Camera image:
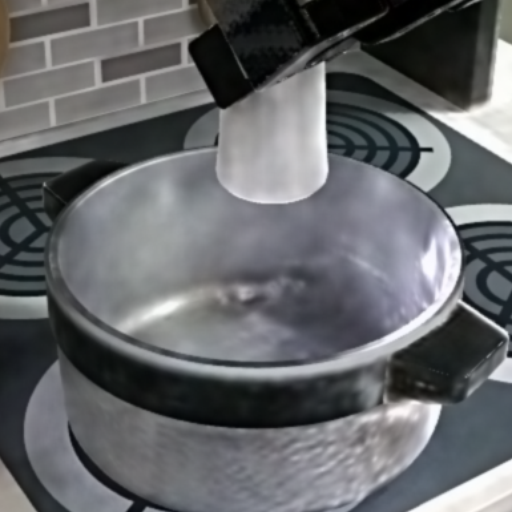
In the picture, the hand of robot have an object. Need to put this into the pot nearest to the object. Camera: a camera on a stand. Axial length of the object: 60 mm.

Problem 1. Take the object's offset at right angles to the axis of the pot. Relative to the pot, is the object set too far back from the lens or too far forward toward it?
Too far back from the lens, 23.6 mm.
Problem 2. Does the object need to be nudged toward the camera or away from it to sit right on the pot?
Toward it
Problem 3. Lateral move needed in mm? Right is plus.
-4.2 mm
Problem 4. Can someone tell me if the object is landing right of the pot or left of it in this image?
It's landing right of it.
